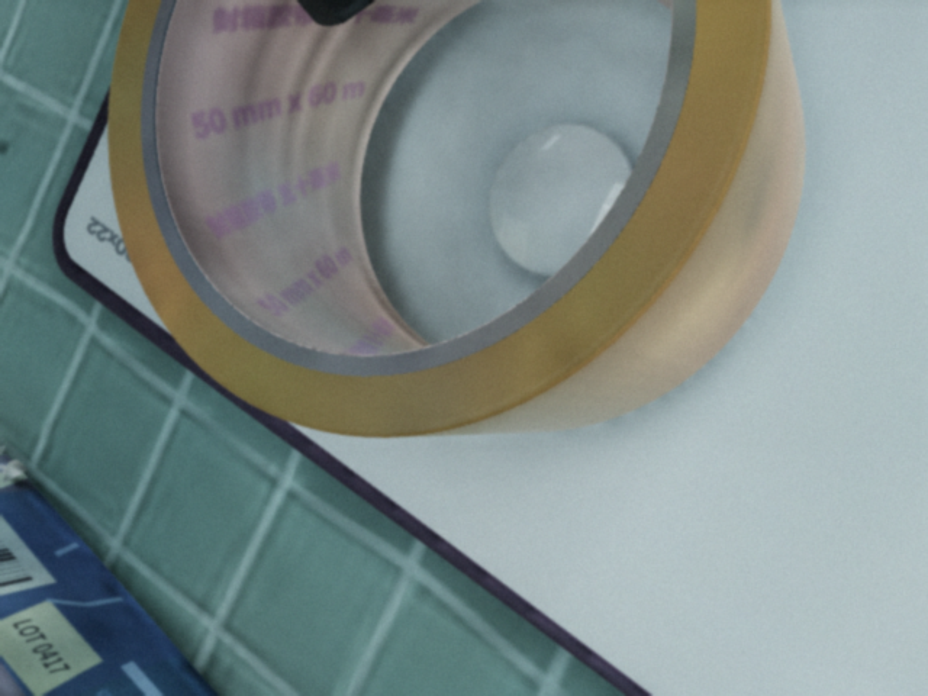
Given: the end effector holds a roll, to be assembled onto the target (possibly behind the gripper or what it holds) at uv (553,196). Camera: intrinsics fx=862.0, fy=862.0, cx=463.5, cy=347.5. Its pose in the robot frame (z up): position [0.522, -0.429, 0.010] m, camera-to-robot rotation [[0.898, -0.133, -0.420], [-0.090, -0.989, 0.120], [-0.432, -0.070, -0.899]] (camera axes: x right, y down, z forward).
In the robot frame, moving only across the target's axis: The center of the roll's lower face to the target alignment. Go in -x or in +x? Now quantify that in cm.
0.29 cm +x
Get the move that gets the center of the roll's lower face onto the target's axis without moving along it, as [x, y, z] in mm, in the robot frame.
[2.9, -3.9, 0.0]
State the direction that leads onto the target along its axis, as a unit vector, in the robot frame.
[0.00, 0.00, -1.00]
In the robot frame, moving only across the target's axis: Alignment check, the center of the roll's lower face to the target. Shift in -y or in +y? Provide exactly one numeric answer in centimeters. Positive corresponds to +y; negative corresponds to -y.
-0.39
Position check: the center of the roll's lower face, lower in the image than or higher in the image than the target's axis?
Higher
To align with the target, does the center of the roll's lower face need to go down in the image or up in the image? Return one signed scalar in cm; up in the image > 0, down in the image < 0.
-0.36
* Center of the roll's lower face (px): (531, 175)
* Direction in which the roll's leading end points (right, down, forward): [0.42, 0.08, 0.90]
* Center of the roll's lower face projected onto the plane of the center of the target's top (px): (537, 179)
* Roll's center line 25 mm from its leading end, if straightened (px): (475, 136)
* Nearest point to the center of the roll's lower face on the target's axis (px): (548, 193)
